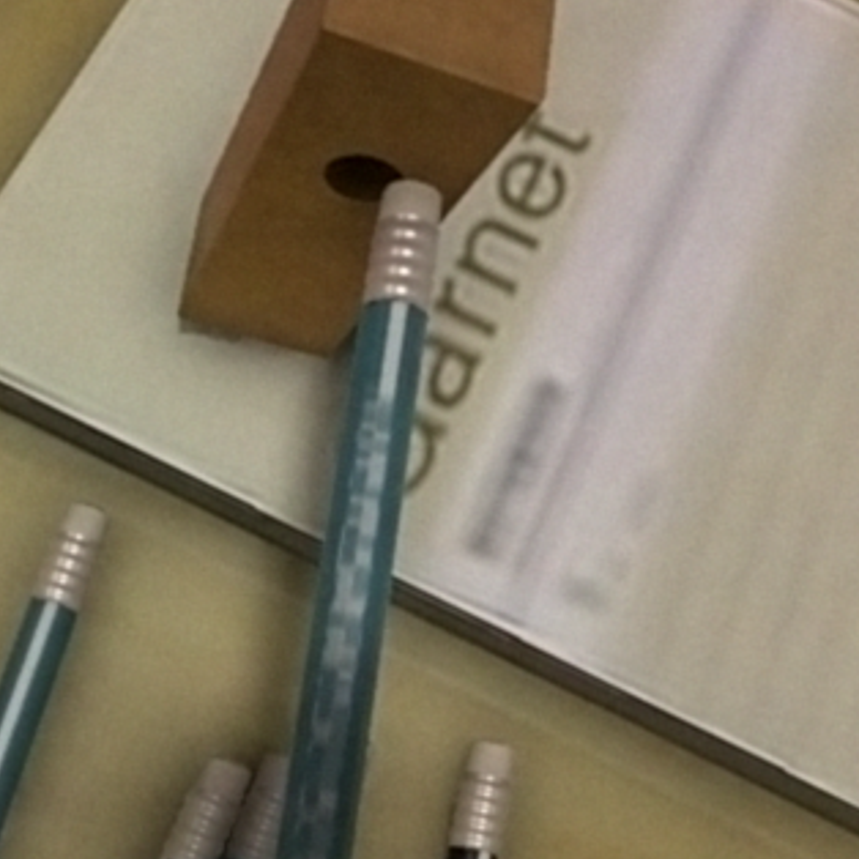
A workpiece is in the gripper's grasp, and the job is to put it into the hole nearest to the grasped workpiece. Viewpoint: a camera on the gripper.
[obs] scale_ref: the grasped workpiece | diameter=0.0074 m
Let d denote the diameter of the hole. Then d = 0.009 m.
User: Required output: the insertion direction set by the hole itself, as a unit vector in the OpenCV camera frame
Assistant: [0.15, -0.93, 0.34]
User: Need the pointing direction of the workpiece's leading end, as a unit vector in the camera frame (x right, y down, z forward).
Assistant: [0.15, -0.93, 0.34]
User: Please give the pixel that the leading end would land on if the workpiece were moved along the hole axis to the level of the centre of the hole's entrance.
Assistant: (413, 189)
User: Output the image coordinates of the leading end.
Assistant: (413, 193)
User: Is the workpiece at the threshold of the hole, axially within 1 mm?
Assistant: Yes
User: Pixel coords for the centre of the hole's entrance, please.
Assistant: (363, 178)
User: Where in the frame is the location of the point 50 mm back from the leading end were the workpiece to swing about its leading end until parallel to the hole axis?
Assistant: (347, 634)
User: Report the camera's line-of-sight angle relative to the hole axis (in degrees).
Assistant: 56.6 degrees
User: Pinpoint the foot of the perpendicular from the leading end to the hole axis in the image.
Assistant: (363, 182)
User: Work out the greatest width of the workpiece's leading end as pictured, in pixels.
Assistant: 60 px
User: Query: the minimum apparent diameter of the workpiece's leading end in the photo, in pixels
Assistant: 33 px
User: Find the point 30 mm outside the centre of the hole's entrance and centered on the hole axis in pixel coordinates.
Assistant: (322, 428)
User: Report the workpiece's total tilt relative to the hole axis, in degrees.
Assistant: 0.2 degrees
